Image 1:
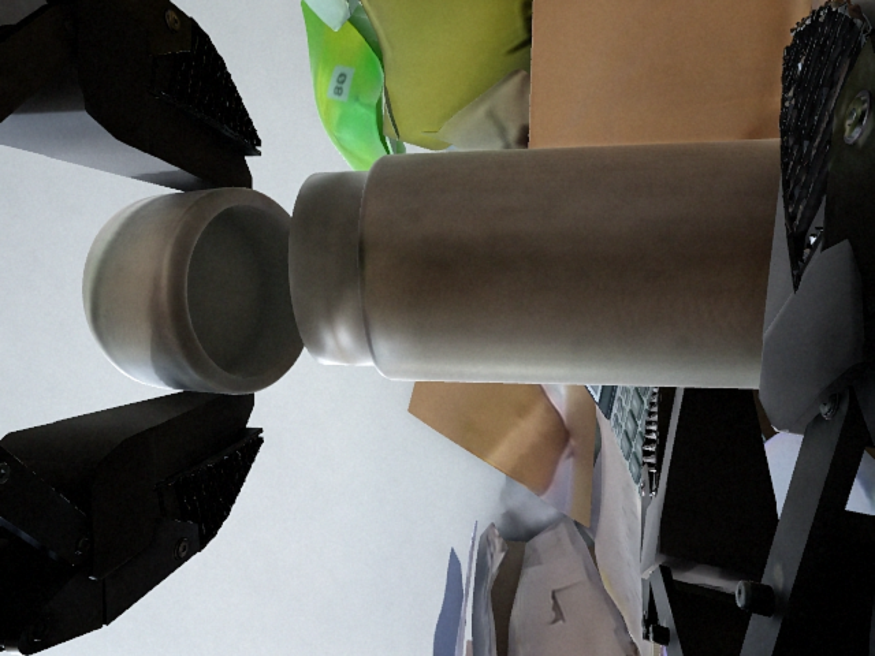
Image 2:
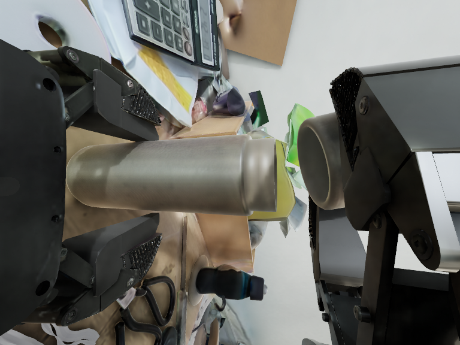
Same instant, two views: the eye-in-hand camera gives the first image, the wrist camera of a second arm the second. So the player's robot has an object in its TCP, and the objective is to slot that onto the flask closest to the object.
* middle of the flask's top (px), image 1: (326, 270)
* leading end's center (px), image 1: (257, 291)
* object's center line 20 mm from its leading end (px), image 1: (207, 291)
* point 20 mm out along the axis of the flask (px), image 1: (260, 271)
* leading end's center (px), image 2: (310, 164)
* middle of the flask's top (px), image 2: (275, 175)
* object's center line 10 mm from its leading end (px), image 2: (326, 161)
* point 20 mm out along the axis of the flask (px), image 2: (305, 175)
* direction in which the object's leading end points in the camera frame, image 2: [-0.97, 0.20, 0.12]
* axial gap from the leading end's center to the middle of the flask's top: 23.3 mm
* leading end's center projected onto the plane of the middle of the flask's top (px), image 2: (275, 165)
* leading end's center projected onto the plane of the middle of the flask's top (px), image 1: (331, 291)
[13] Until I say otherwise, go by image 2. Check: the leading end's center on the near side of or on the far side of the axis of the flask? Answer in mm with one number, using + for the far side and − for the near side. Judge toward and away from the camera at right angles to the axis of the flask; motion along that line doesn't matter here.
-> -1.9
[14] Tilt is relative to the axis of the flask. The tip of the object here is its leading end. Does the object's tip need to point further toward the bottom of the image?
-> No
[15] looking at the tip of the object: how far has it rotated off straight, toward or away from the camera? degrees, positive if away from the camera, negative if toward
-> -9.5°
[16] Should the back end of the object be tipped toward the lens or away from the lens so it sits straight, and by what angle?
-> Toward the lens, 9.5°
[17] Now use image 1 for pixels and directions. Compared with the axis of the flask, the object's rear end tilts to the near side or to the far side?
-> far side
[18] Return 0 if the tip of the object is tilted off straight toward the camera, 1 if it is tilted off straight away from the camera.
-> 0
